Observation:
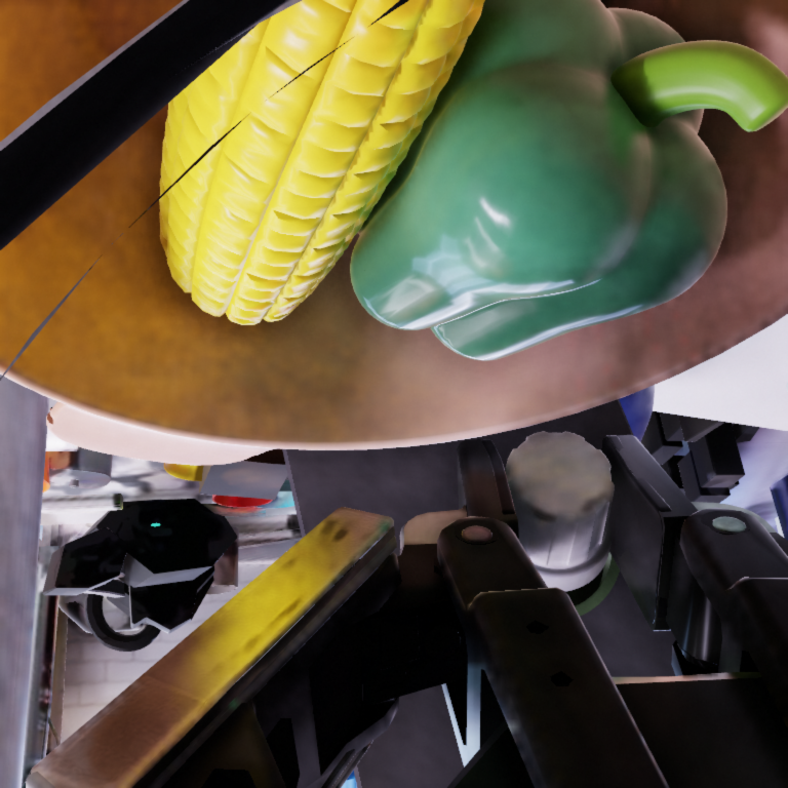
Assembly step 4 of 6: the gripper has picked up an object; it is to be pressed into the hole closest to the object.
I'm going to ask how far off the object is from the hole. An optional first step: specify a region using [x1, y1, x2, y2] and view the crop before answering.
[420, 470, 630, 680]
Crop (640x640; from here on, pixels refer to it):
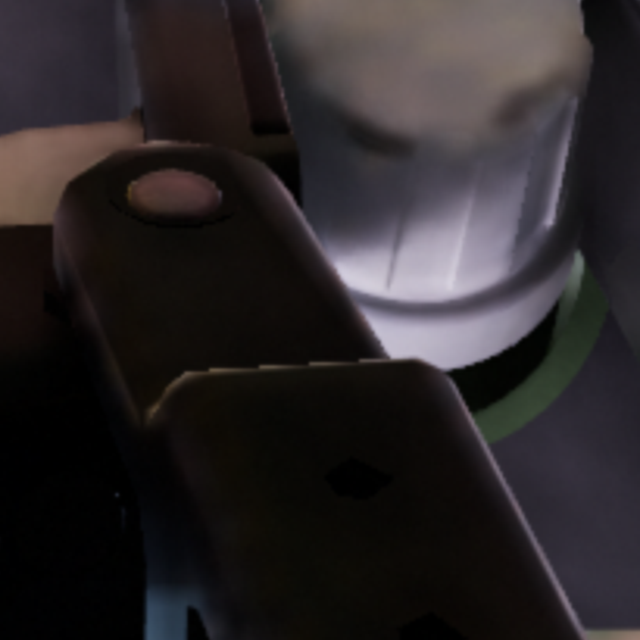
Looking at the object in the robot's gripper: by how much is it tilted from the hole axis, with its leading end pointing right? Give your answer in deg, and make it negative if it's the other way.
-4
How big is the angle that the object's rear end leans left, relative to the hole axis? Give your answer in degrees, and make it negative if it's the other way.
-4
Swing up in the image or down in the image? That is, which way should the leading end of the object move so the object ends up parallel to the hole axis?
Up
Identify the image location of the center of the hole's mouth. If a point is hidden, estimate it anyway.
(382, 222)
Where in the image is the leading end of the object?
(389, 202)
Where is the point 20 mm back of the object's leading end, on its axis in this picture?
(421, 48)
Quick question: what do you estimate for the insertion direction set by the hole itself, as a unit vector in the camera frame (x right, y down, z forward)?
[0.12, 0.38, 0.92]
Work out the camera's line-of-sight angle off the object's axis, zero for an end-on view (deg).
29°
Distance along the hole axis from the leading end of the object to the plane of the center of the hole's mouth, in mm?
Hard to tell from nearly end-on: about 0 to 15 mm. A look from the side would help.
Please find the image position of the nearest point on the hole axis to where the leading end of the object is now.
(387, 202)
